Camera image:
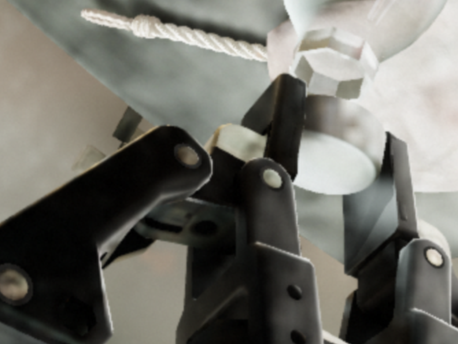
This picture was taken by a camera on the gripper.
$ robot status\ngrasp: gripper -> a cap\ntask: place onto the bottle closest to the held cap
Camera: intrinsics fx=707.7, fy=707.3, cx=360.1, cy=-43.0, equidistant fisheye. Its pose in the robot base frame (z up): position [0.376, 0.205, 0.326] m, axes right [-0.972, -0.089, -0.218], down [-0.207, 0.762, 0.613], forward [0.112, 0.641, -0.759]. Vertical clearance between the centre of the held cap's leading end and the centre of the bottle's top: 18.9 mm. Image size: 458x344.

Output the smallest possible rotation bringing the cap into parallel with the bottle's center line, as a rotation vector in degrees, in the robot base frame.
[0, 3, 0]

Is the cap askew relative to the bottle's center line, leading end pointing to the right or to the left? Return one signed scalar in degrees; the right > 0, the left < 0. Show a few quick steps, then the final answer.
Leading end at (330, 129)
10 mm back along its center line: (323, 160)
If it were straight, that would be at (321, 159)
The difference has a component of 2.4 px to the right
At about 3.92 px/mm, that's 2.4 / 3.92 = 0.6 mm
Its tail end leans asin(0.6 / 10) = 3° that way, so its leading end points to the left
=> -3

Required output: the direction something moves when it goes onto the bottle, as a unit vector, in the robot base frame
[0.00, 0.00, -1.00]

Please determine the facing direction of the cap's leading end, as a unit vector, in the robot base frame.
[0.06, -0.01, -1.00]

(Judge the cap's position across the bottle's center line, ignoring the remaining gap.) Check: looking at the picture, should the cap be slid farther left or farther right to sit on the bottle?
Farther left

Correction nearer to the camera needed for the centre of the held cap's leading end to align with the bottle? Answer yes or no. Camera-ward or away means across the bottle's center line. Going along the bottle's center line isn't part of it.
no

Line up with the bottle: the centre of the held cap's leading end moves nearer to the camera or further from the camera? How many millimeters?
further, 2.3 mm

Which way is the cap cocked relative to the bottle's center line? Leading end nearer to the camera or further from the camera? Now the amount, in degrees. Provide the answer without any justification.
0 deg
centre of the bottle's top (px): (330, 77)
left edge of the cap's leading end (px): (276, 114)
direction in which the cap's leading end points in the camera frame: [0.16, -0.63, 0.76]
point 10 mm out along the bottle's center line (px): (321, 104)
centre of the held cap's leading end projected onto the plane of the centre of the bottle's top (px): (347, 77)
